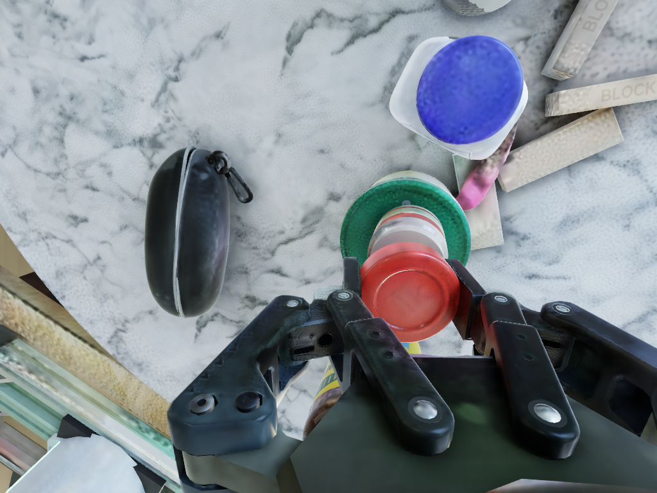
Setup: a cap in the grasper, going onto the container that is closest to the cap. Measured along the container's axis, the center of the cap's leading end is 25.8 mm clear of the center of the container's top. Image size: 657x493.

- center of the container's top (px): (405, 266)
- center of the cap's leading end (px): (403, 286)
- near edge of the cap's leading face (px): (408, 241)
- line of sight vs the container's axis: 21°
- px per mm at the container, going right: 1.9
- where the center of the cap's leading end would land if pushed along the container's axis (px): (405, 265)
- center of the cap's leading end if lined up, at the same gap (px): (403, 286)

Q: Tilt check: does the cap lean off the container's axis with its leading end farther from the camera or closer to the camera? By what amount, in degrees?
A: closer, 2°

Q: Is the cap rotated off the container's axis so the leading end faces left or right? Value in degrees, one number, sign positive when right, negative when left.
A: -12

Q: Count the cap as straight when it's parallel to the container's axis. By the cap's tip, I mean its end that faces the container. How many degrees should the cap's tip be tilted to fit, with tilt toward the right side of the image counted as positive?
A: 12°
